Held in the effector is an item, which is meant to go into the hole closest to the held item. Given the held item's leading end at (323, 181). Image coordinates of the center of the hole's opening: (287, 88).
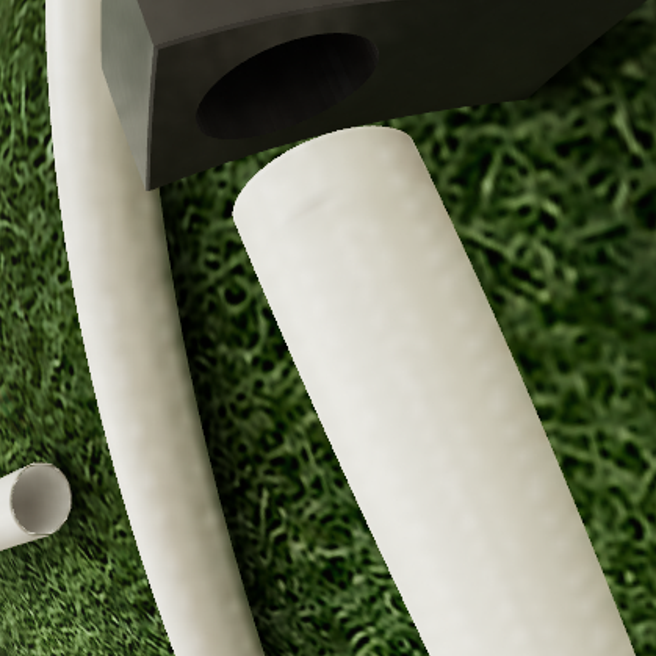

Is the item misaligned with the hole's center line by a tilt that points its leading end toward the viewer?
No
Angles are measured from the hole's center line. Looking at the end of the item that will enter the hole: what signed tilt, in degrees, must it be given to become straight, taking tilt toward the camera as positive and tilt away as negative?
6°
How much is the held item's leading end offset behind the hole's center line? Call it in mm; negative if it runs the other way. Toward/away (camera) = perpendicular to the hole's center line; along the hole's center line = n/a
-1
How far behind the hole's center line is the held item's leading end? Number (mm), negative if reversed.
-1
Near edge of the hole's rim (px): (270, 47)
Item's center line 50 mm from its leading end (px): (444, 452)
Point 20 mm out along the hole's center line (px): (327, 181)
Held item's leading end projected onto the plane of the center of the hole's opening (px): (284, 88)
